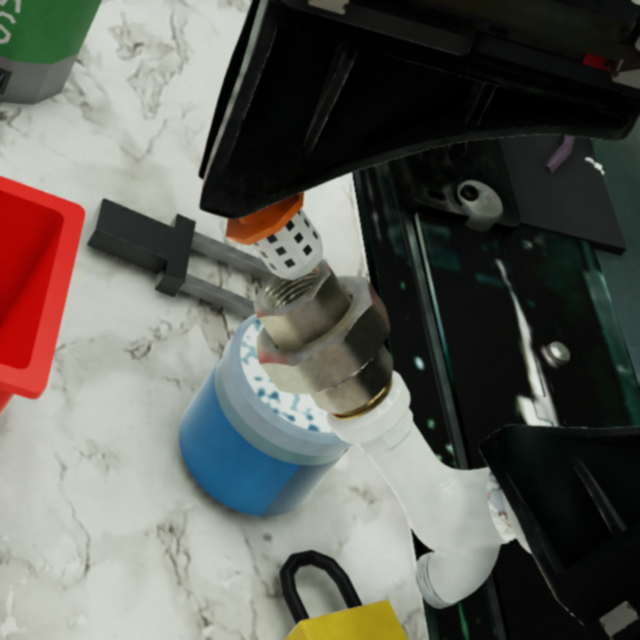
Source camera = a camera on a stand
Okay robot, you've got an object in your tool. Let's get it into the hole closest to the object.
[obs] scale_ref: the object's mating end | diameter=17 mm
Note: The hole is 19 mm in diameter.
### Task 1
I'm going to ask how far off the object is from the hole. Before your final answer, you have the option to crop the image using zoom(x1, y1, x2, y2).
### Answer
zoom(210, 160, 370, 320)
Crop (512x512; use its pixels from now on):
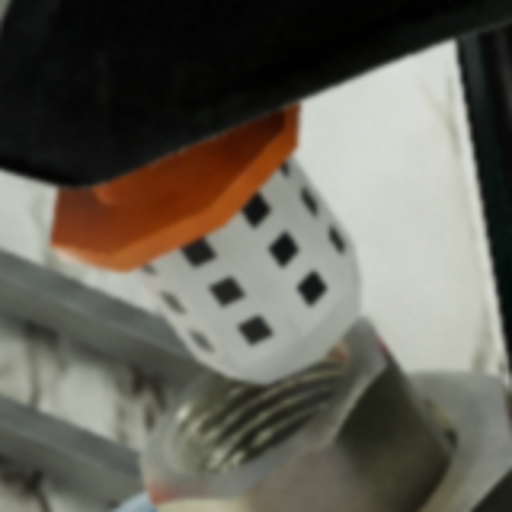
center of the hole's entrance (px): (255, 402)
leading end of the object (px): (297, 331)
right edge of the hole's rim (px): (339, 345)
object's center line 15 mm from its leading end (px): (214, 216)
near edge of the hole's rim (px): (280, 440)
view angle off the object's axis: 61°
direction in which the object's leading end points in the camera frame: [0.51, 0.69, 0.51]
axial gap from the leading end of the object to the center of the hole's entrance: 3.7 mm
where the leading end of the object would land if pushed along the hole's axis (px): (317, 360)
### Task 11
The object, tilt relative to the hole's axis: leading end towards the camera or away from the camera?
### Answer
away
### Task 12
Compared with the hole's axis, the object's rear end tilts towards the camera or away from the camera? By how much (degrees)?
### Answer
3° towards
